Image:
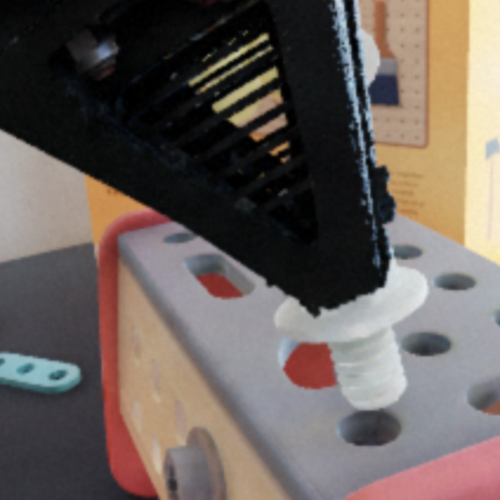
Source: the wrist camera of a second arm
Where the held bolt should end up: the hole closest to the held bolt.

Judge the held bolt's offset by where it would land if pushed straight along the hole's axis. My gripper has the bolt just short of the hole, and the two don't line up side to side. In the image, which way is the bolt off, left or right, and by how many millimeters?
Right, 2.0 mm
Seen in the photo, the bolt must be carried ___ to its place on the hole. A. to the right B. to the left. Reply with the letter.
B
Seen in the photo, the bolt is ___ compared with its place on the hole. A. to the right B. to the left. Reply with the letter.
A
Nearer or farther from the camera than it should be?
nearer
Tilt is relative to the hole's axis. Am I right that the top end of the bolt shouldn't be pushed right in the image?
No
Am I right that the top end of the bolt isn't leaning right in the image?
Yes
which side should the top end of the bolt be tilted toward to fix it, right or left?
right
